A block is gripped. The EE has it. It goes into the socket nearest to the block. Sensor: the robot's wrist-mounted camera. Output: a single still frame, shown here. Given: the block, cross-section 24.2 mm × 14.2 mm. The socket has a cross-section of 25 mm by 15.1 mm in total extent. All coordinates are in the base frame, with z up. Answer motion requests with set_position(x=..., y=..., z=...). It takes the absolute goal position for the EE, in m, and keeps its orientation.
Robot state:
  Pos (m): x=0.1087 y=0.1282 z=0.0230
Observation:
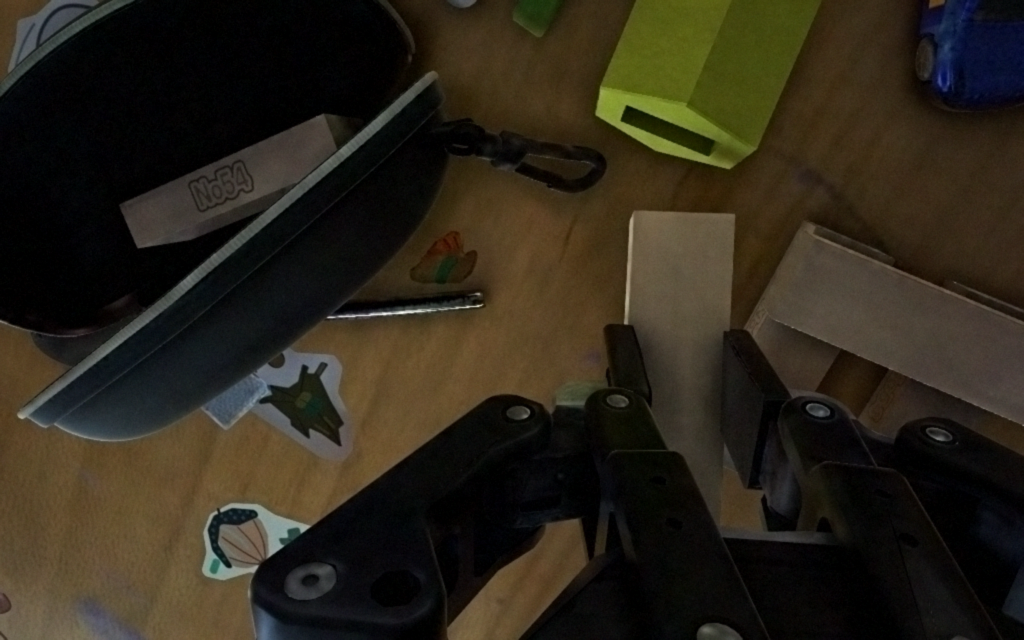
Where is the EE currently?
x=0.1087 y=0.1282 z=0.0230
